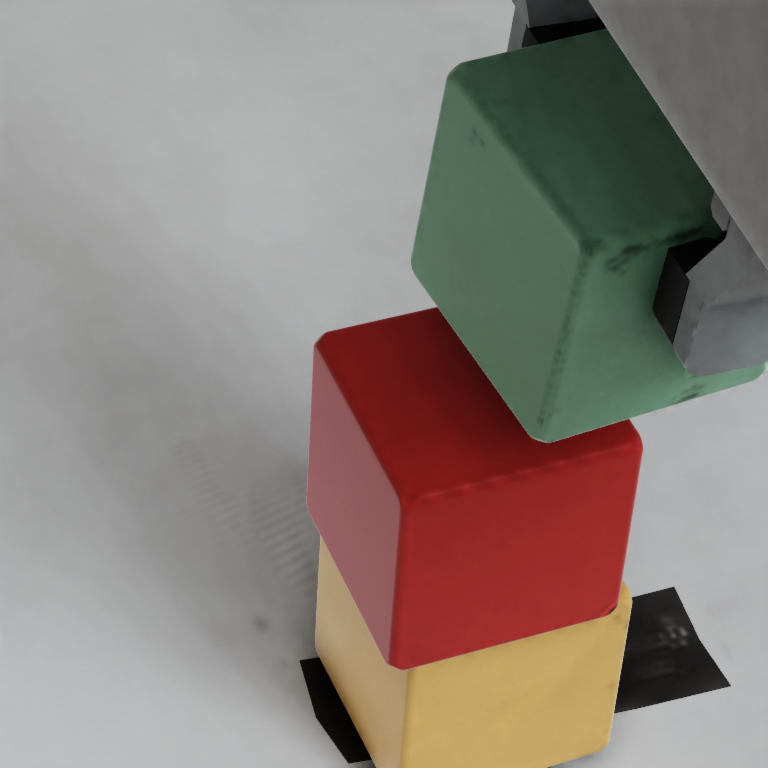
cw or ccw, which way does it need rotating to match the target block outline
cw
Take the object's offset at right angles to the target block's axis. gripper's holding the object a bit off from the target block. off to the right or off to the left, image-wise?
to the right
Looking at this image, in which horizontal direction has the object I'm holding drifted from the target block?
To the right.
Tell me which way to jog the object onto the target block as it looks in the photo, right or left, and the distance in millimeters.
Left, 18 millimeters
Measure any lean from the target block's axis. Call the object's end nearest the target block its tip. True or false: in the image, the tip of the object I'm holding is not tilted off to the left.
False
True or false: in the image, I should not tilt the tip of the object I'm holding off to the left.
True
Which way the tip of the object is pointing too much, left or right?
It points too much to the left.
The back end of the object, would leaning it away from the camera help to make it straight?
Yes
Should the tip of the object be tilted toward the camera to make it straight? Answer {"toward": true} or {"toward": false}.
{"toward": true}
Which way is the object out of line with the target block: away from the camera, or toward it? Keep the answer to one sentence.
It is out of line toward the camera.
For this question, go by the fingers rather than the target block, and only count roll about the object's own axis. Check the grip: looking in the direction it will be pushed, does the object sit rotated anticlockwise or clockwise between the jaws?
It sits rotated anticlockwise between the jaws.
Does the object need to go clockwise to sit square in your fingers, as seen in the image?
Yes
